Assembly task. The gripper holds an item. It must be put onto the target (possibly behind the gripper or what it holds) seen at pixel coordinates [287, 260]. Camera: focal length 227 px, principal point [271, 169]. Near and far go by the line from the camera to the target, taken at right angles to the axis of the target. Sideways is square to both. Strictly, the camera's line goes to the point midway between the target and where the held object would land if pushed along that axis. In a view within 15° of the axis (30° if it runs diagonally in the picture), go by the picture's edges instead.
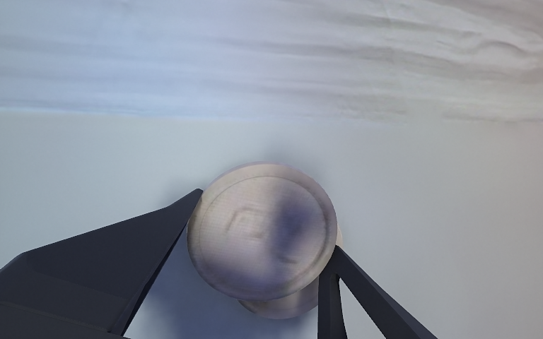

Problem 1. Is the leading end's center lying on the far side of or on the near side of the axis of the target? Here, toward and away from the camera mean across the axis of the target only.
near side
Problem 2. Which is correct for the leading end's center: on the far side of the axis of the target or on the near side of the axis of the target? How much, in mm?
30.7 mm to the near side
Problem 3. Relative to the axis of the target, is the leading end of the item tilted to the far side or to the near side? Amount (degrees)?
6° to the near side
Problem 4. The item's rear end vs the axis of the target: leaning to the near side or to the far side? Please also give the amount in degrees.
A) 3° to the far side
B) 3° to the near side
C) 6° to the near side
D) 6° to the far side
D
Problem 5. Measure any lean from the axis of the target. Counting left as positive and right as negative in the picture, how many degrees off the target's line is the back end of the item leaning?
8°
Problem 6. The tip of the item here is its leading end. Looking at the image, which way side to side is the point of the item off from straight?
Right
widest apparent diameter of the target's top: 126 px
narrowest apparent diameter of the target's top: 114 px
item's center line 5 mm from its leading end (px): [264, 234]
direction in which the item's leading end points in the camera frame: [-0.13, -0.23, 0.97]
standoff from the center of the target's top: 13.8 mm
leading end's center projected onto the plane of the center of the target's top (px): [260, 222]
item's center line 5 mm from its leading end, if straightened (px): [265, 233]
